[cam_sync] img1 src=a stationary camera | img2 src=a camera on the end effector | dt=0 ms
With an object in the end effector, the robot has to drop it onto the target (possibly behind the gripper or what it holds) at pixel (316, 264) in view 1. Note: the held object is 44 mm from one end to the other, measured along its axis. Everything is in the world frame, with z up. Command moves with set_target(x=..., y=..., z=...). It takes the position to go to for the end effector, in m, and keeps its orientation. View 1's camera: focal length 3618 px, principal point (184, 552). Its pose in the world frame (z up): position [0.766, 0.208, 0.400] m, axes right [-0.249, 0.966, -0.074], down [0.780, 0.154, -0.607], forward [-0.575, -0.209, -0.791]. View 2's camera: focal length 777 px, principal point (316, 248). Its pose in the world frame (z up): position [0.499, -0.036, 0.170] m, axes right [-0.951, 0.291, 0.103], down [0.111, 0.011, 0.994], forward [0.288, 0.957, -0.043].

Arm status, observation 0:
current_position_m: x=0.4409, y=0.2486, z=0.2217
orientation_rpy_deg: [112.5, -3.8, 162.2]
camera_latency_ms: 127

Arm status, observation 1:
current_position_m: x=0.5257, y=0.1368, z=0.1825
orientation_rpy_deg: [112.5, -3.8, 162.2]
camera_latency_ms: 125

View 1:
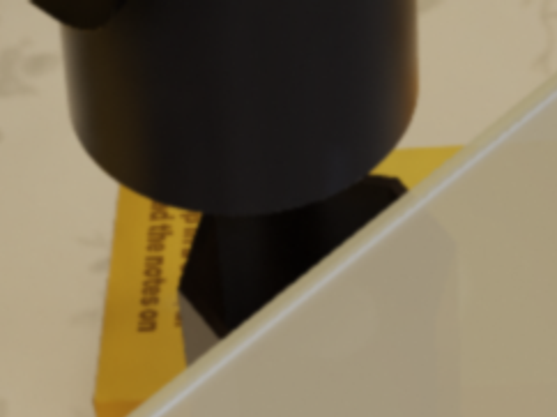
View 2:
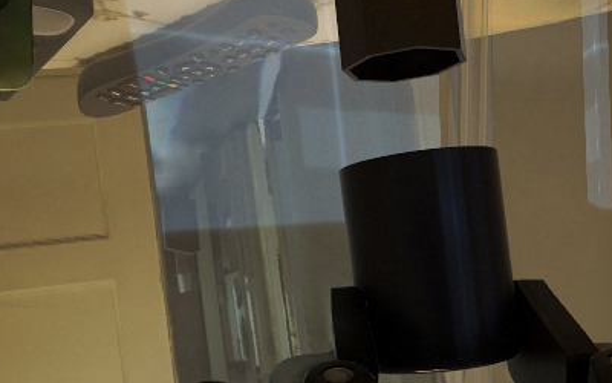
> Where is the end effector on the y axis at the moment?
0.1368 m

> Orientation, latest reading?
[112.5, -3.8, 162.2]

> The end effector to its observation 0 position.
set_target(x=0.4409, y=0.2486, z=0.2217)

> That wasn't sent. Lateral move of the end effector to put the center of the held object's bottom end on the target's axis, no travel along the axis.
set_target(x=0.5270, y=0.1434, z=0.1825)
